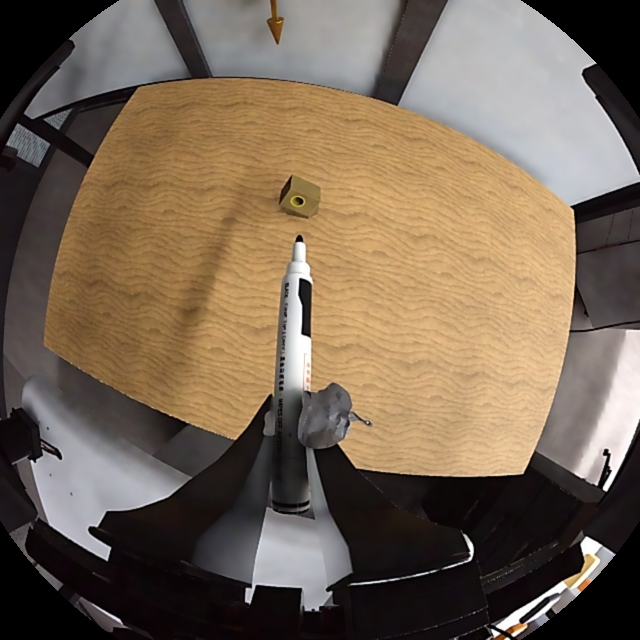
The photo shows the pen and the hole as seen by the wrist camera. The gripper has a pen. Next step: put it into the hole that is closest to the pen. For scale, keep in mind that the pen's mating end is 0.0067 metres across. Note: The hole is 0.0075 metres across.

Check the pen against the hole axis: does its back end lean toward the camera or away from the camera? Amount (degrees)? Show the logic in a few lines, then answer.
If it were straight, the pen would be seen about 49° from end-on
It's seen about 50° from end-on
Its back end leans 50 - 49 = 1° away from the camera, so its leading end points toward the camera
=> Away, 1°
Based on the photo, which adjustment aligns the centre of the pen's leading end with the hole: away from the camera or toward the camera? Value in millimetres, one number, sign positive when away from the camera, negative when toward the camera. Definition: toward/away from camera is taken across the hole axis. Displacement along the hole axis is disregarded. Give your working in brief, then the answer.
Leading end at (299, 235), hole at (297, 201)
Gap along the axis ≈ 31.2 mm
Pushed straight in, it lands at (302, 197)
Its miss has a component of 4.4 px toward the camera
Scale that way ≈ 1.19 px/mm
Offset = 4.4 / 1.19 = 3.7 mm
=> +3.7
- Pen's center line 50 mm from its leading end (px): (294, 323)
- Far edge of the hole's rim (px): (297, 205)
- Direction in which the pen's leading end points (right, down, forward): [0.01, -0.93, 0.37]
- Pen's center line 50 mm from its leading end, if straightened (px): (295, 323)
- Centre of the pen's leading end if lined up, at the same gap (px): (294, 239)
